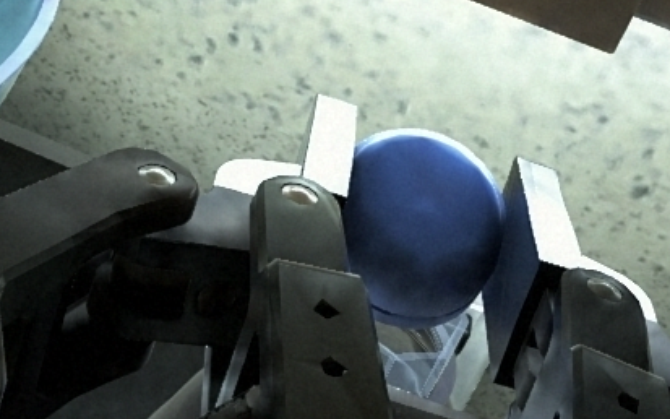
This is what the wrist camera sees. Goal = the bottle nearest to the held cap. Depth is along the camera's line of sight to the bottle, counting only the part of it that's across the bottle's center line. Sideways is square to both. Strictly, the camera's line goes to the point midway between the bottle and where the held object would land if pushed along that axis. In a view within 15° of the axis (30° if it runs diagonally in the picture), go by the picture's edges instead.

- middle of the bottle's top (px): [399, 298]
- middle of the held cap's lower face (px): [403, 241]
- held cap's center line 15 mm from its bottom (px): [425, 196]
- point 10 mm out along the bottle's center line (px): [417, 261]
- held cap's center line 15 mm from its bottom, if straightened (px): [431, 179]
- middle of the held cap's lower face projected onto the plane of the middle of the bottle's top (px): [381, 289]
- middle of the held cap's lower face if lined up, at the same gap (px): [421, 251]
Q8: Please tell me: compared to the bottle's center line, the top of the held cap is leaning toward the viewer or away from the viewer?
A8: toward
